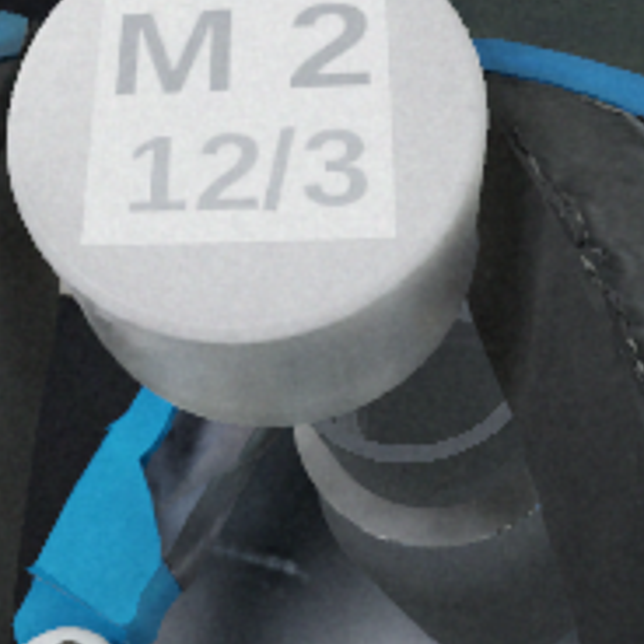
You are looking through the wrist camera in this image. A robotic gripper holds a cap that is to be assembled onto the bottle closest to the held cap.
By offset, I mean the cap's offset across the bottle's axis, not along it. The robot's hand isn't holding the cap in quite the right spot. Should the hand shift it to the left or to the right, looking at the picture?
It should shift it to the right.
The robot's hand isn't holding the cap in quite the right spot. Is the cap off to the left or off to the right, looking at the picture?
It's off to the left.
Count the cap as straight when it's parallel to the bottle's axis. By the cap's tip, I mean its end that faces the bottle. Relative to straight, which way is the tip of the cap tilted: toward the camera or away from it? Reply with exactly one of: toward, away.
away
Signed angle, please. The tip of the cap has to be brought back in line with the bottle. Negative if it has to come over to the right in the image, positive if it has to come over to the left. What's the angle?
-6°
